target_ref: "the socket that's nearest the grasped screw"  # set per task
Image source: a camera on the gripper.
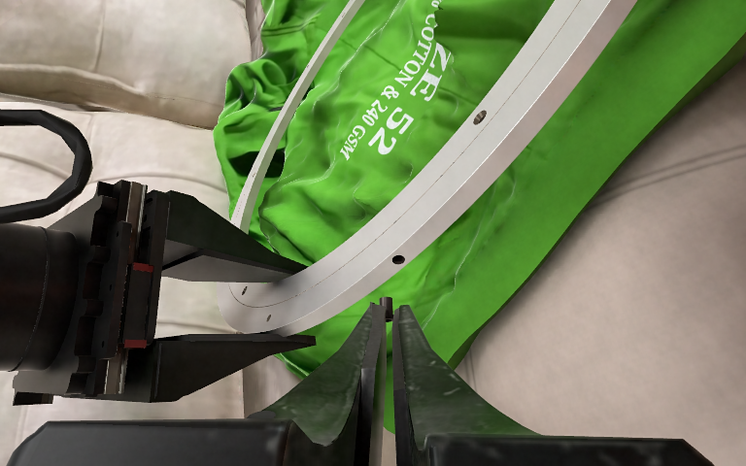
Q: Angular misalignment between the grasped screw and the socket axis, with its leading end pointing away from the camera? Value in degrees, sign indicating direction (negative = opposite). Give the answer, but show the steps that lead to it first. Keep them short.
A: If it were straight, the grasped screw would be seen about 49° from end-on
It's seen about 70° from end-on
Its rear end leans 70 - 49 = 21° farther from the camera, so its leading end points closer to the camera
=> -21
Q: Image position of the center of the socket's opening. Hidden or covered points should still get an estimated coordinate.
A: (398, 259)
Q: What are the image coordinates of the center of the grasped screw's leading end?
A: (385, 298)
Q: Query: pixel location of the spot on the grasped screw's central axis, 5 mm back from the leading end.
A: (386, 314)
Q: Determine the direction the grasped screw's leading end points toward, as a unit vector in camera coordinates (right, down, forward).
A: [-0.03, -0.89, 0.46]
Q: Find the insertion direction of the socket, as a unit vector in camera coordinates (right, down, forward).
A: [-0.01, -0.66, 0.75]
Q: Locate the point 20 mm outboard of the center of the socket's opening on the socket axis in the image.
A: (401, 304)
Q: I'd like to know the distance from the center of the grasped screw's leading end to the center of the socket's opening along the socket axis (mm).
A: 17.4 mm
